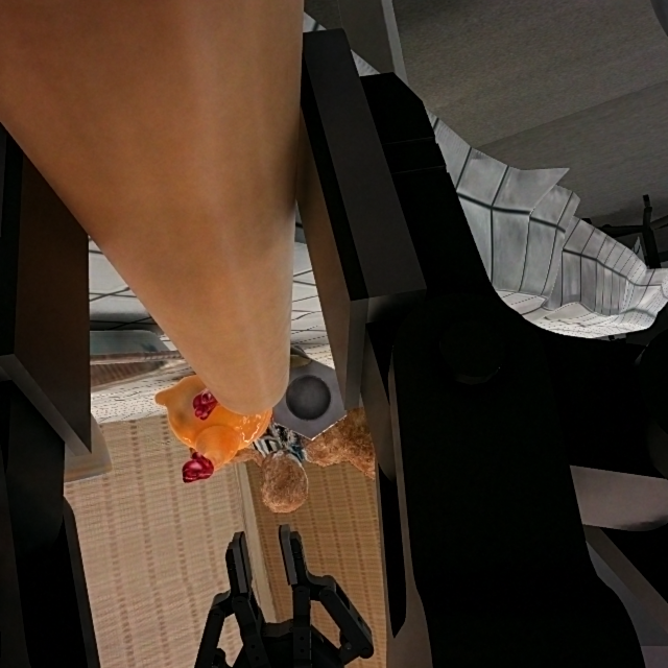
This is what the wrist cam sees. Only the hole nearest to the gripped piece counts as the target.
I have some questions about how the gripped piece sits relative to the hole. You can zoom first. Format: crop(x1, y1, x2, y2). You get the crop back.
crop(170, 260, 440, 530)
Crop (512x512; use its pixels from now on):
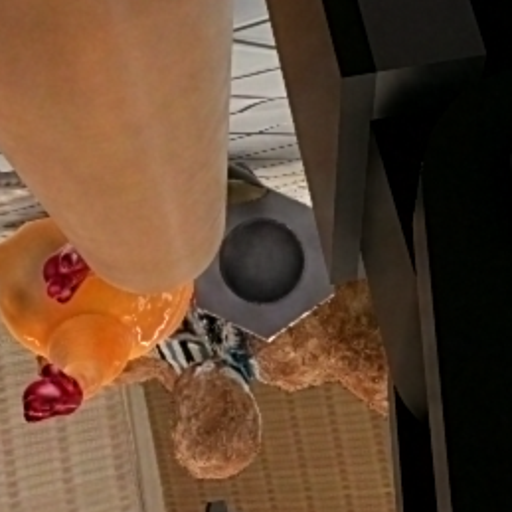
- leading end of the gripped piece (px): (149, 219)
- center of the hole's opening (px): (261, 260)
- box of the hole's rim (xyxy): [218, 217, 304, 303]
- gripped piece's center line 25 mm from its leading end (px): (142, 196)
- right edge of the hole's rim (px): (304, 260)
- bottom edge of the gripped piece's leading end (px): (148, 295)
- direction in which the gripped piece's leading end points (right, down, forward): [-0.07, 0.21, 0.98]
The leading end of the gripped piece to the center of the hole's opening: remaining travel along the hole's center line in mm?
Hard to tell from nearly end-on: probably 221 to 270 mm. A side view would help.
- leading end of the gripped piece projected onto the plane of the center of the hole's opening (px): (243, 252)
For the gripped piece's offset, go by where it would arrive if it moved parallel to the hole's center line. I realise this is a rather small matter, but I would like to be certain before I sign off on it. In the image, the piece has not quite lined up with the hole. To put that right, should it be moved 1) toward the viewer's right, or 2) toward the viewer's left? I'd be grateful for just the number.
1
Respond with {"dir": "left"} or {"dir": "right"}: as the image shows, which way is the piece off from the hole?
{"dir": "left"}
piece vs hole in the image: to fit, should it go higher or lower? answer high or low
low
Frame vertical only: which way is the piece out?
Toward the top
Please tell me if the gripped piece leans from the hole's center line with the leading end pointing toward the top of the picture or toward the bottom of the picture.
down
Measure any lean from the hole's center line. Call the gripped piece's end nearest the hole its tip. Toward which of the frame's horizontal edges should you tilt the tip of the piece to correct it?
Toward the top edge
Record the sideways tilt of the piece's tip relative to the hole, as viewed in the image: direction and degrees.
Left, 5°
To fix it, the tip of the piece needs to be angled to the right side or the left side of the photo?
It needs to be angled to the right side.
